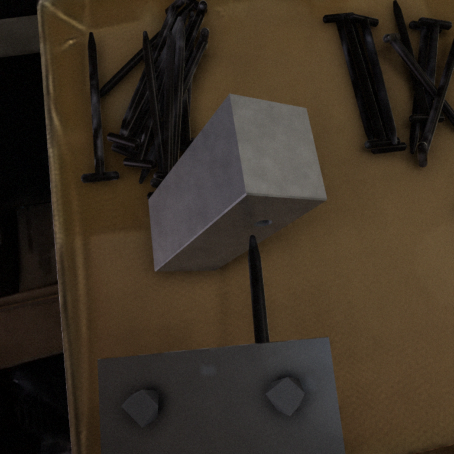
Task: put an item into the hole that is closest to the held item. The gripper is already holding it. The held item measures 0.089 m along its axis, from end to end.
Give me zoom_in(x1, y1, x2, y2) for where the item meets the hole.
zoom_in(180, 200, 320, 340)
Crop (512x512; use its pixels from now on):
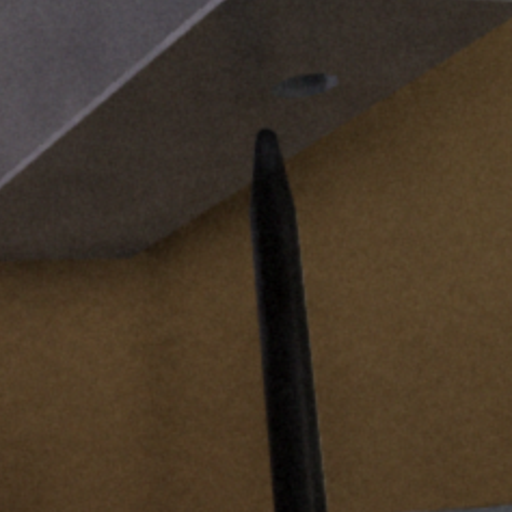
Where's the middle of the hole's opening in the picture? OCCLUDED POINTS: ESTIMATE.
(304, 86)
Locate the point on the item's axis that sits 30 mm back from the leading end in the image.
(292, 423)
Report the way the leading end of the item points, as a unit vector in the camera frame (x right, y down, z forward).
[-0.06, -0.90, 0.42]
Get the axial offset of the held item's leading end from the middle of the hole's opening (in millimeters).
3.7 mm
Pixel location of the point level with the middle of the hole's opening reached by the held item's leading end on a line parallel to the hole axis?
(259, 95)
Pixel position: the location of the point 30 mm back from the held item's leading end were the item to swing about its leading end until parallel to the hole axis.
(314, 427)
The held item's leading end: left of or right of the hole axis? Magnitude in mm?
Left, 4.6 mm
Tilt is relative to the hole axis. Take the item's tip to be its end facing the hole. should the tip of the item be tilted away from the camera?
no
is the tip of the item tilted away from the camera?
yes
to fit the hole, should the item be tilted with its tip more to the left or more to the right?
left
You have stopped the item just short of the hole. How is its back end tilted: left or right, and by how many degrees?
Left, 4°
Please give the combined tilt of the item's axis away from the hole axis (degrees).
8°
